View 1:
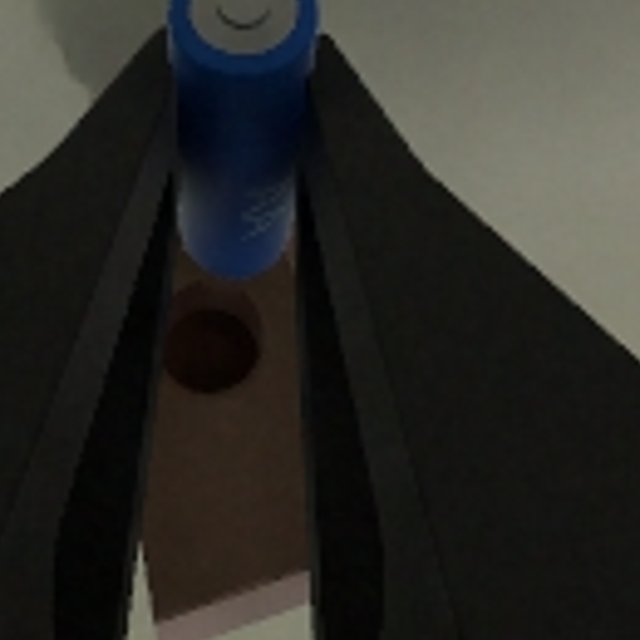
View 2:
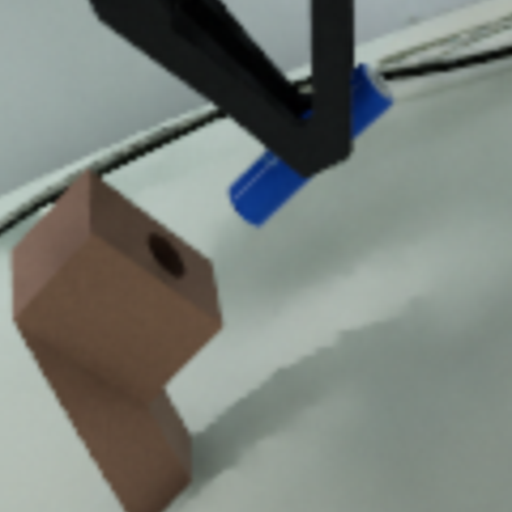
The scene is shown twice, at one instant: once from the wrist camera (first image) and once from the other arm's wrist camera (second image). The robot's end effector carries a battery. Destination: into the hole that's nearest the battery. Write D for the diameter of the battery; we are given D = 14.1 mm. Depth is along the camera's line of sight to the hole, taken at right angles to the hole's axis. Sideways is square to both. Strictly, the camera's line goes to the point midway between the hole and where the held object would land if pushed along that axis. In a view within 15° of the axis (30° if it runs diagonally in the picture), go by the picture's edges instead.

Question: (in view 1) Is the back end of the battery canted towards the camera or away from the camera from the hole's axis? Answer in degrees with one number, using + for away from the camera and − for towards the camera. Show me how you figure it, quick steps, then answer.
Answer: If it were straight, the battery would be seen about 23° from end-on
It's seen about 22° from end-on
Its back end leans 23 - 22 = 1° towards the camera, so its leading end points away from the camera
Final answer: -1

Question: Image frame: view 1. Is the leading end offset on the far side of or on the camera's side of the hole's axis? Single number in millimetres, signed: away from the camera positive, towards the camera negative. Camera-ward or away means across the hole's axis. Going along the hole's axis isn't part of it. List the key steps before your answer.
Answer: View 1: leading end at (235, 224), hole at (209, 334)
View 2: leading end at (243, 208), hole at (166, 255)
Let g be the gap along the axis, d the offset away from view 1's camera, and s the offset to the right in view 1
s ≈ 3.0 mm
In view 1 it looks 12.4 mm out along the axis: 0.3 g + 0.95 d - 0.03 s = 12.4
In view 2 it looks 23.0 mm out along the axis: 0.92 g + 0.1 d - 0.37 s = 23.0
Solving: g = 25.7 mm, d = 5.0 mm
Final answer: 5.0

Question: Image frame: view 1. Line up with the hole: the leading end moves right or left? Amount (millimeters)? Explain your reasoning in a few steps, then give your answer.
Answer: Leading end at (235, 224), hole at (209, 334)
Gap along the axis ≈ 25.6 mm
Pushed straight in, it lands at (231, 298)
Its miss has a component of 20.7 px right
Scale that way ≈ 7.0 px/mm
Offset = 20.7 / 7.0 = 3.0 mm
Final answer: Left, 3.0 mm
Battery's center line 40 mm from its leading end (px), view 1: (241, 58)
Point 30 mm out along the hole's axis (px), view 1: (211, 249)
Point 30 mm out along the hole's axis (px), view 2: (243, 180)
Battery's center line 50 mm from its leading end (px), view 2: (381, 80)
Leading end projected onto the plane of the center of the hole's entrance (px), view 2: (177, 272)
